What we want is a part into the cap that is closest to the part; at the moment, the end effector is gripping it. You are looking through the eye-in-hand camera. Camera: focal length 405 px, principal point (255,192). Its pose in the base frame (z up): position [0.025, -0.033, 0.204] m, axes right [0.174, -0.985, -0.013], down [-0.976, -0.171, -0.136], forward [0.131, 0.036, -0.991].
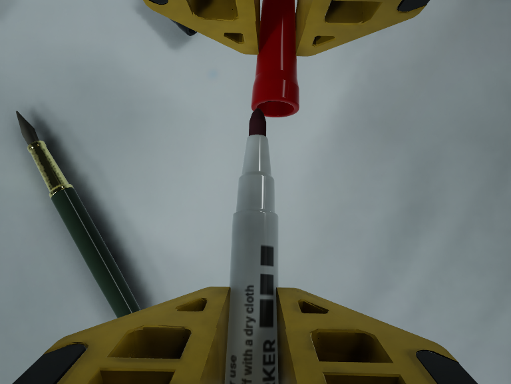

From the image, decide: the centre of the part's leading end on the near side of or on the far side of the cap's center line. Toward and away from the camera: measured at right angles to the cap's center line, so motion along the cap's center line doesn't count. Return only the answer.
near side
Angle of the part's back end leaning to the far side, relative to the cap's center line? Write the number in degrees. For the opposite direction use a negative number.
-6
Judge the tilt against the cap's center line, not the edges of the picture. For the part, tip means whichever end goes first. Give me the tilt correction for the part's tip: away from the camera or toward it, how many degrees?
Toward the camera, 6°
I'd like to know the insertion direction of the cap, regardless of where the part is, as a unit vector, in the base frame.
[0.99, 0.13, -0.05]
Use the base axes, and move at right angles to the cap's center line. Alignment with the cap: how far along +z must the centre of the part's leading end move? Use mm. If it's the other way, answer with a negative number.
-8
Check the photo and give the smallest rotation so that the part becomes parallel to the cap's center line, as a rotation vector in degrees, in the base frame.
[1, -6, -1]
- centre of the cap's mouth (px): (275,109)
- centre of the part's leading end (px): (258,108)
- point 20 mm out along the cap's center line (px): (272,177)
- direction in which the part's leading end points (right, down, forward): [0.02, -0.96, 0.28]
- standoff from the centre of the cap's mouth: 3 mm
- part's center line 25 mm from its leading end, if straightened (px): (253,201)
